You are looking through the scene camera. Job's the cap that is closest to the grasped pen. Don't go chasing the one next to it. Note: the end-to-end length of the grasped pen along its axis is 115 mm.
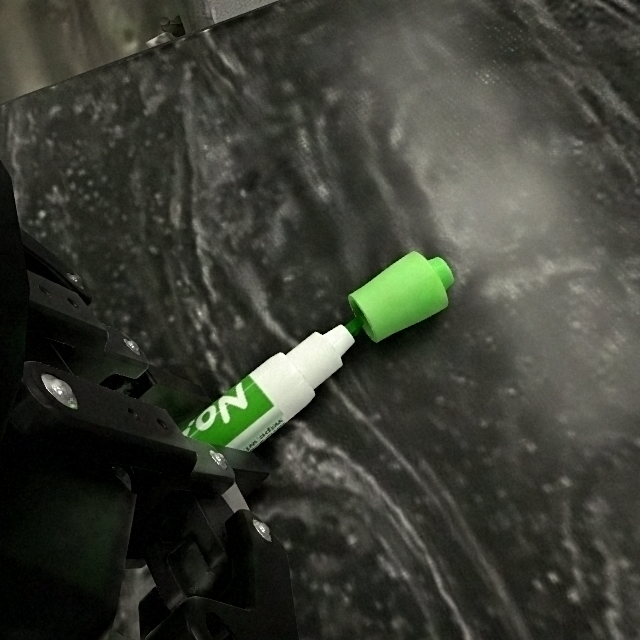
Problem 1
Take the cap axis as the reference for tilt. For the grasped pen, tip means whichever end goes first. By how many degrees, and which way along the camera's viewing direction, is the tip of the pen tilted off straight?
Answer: 2.8° away from the camera
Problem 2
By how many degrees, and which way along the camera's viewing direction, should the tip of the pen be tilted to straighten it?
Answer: 2.8° toward the camera
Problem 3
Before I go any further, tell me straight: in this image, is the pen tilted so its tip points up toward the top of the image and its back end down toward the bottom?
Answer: Yes
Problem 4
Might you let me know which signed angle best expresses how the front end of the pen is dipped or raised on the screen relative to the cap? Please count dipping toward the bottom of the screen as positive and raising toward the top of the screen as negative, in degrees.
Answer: -8.3°
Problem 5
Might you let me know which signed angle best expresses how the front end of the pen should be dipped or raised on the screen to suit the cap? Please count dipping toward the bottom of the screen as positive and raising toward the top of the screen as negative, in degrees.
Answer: +8.3°
